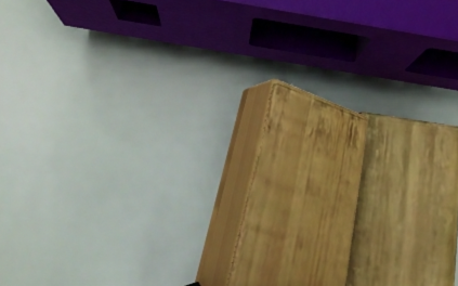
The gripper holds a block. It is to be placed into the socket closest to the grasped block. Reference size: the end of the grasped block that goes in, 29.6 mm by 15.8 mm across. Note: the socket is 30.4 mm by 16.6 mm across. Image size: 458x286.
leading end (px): (306, 102)
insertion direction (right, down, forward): [0.12, -0.92, 0.37]
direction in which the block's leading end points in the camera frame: [0.20, -0.91, 0.35]
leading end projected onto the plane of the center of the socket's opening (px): (312, 42)
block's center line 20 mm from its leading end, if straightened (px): (297, 182)
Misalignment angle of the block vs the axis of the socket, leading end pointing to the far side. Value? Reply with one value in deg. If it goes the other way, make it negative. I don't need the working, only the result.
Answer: -1
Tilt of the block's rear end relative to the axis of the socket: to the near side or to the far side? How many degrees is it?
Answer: far side, 1°
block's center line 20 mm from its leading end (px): (291, 181)
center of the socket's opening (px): (307, 41)
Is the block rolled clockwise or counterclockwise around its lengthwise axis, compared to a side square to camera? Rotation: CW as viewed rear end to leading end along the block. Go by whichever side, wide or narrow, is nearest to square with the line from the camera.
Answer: clockwise
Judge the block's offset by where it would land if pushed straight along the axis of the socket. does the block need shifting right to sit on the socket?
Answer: no
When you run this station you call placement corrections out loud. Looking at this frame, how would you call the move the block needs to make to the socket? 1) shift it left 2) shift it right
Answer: 1
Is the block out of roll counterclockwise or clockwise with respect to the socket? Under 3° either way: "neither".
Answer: clockwise
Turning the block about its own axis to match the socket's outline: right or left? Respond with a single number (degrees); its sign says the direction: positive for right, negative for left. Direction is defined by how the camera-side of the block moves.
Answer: -25
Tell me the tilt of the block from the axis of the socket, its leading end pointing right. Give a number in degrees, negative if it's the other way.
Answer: 5
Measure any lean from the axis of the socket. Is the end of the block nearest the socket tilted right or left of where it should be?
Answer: right
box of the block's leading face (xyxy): [241, 75, 371, 123]
